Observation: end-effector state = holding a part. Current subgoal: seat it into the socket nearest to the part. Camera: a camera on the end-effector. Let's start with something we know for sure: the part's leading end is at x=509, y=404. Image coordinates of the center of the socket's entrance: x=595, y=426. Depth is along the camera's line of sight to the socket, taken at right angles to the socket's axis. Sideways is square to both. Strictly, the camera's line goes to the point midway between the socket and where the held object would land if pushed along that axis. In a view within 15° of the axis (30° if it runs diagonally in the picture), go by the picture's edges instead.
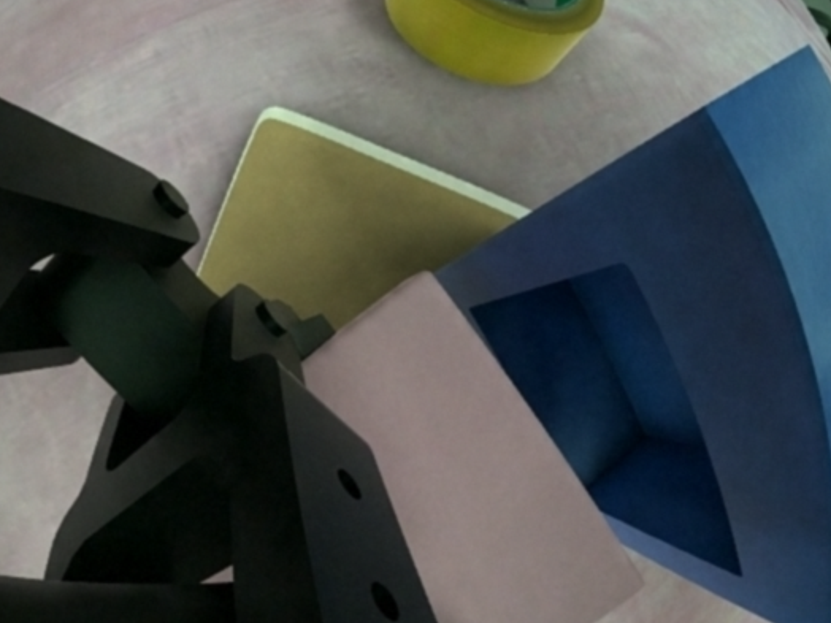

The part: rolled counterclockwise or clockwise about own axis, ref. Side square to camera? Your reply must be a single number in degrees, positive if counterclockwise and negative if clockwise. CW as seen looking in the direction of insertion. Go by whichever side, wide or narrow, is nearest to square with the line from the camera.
-21

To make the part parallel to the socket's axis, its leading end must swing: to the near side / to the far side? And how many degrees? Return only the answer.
14 degrees to the far side

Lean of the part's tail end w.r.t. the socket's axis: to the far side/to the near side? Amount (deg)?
14 degrees to the far side

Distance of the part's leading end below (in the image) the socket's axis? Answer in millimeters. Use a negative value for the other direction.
-16.2
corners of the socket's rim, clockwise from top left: x=467, y=307, x=626, y=261, x=743, y=578, x=575, y=499
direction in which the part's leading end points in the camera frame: [0.79, -0.61, -0.06]
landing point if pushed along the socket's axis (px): x=560, y=365
